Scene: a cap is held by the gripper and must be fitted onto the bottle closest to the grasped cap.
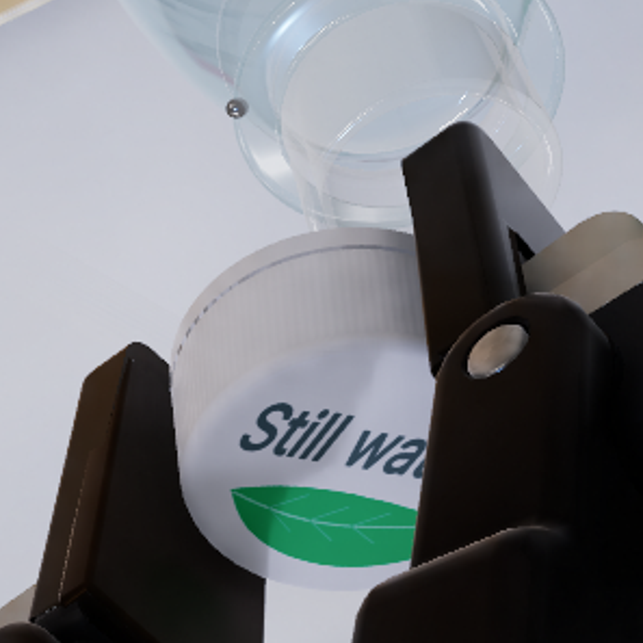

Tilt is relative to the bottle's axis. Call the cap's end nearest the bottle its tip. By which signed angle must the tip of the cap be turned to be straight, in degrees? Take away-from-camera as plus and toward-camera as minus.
-4.5°

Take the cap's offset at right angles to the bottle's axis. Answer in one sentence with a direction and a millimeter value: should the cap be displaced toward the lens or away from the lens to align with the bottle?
It should be displaced 8.6 mm toward the lens.

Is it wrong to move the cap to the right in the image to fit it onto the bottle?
No

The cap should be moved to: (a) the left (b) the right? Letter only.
b

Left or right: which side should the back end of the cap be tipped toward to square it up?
Right

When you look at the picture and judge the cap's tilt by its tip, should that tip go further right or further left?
The tip should go further left.

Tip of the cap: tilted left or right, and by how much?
Right by 3.3°
